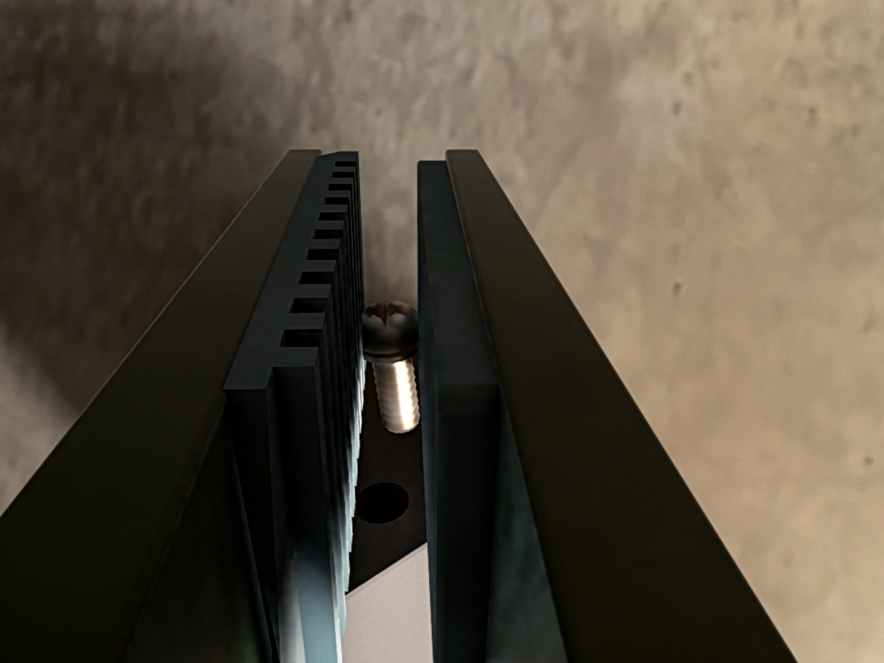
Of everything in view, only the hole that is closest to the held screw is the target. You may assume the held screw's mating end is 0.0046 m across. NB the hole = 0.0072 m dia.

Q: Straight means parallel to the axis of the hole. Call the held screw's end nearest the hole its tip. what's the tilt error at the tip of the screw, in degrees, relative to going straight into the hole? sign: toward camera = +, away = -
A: -4°

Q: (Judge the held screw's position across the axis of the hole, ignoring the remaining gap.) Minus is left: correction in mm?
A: -4.0 mm
